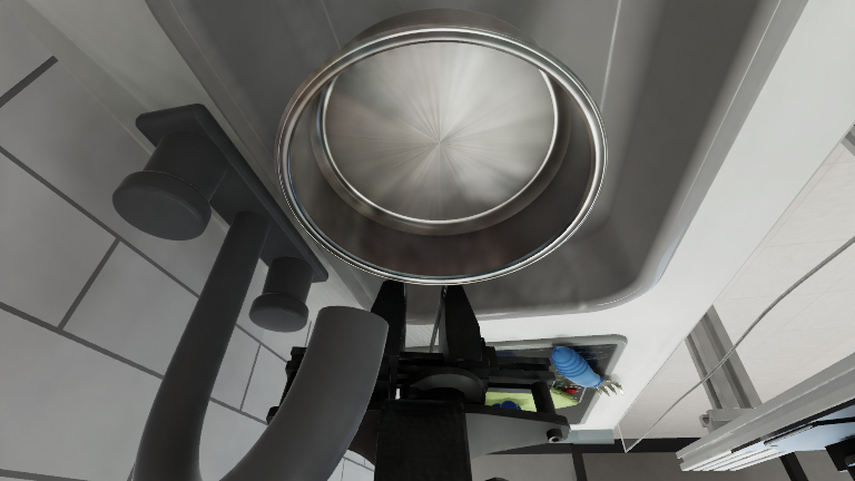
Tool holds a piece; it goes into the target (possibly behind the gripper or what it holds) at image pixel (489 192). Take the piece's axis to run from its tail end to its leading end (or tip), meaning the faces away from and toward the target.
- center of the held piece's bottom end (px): (439, 141)
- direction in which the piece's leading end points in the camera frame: [0.01, -0.76, 0.65]
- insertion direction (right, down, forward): [0.02, -0.79, 0.61]
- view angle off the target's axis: 45 degrees
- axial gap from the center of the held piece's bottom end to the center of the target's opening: 3.6 mm
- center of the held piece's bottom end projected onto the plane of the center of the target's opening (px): (439, 135)
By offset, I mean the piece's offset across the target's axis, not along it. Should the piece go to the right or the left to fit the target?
It should go to the right.
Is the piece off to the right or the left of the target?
It's off to the left.
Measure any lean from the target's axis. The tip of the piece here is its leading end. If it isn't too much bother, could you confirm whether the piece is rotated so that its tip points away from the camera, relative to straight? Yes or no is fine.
Yes
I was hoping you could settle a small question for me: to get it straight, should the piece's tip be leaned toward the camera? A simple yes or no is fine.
Yes
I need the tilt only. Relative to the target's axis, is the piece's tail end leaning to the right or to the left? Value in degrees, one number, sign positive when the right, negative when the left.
1
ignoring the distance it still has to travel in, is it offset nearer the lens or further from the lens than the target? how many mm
nearer the lens, 31.0 mm
